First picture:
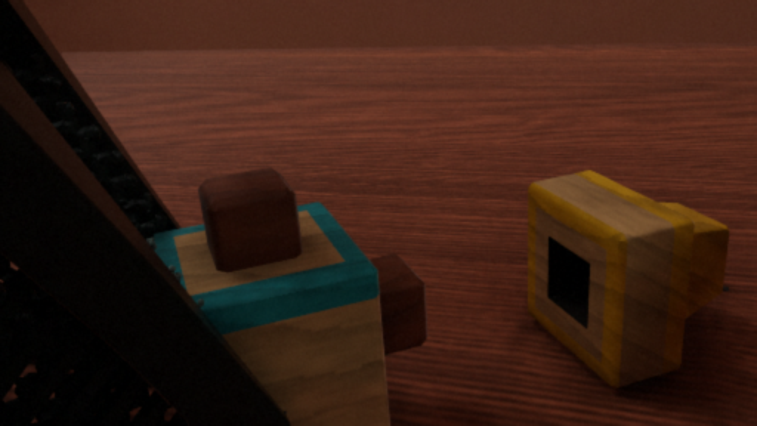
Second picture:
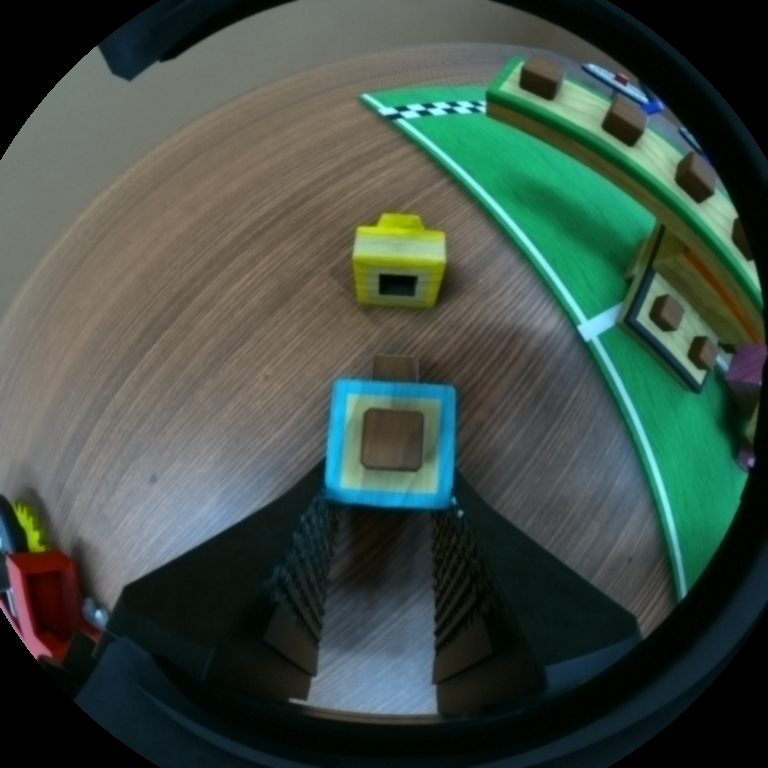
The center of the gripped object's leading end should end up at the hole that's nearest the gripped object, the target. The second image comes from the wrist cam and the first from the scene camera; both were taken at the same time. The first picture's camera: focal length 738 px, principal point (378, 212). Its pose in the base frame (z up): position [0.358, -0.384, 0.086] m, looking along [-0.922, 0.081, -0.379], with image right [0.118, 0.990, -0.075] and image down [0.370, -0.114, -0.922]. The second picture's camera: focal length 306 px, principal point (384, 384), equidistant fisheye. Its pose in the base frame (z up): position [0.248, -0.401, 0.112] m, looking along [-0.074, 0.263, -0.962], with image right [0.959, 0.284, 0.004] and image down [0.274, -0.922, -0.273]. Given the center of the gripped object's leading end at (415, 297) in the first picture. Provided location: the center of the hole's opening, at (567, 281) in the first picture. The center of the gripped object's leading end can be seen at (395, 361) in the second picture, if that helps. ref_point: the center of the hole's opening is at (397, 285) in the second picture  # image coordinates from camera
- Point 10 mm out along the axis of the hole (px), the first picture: (522, 293)
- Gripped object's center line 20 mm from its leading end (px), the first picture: (307, 323)
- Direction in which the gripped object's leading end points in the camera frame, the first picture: [0.94, -0.19, 0.28]
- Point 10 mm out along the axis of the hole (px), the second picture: (396, 308)
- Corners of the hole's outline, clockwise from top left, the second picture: (378, 273), (418, 276), (414, 297), (378, 294)
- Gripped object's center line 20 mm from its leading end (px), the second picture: (391, 424)
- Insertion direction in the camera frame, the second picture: [0.06, -0.96, 0.27]
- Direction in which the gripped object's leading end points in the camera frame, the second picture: [0.06, -0.96, 0.28]
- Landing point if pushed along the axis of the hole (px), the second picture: (399, 278)
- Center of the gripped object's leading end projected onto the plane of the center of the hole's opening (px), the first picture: (569, 259)
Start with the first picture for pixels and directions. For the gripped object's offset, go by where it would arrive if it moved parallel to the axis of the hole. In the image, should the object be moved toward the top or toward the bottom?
Bottom
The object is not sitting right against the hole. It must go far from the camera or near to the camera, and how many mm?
Far from the camera, by 2.9 mm.
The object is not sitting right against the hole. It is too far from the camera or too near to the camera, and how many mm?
Too near to the camera, by 2.9 mm.
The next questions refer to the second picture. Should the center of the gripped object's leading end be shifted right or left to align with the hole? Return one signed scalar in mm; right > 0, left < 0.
-0.5
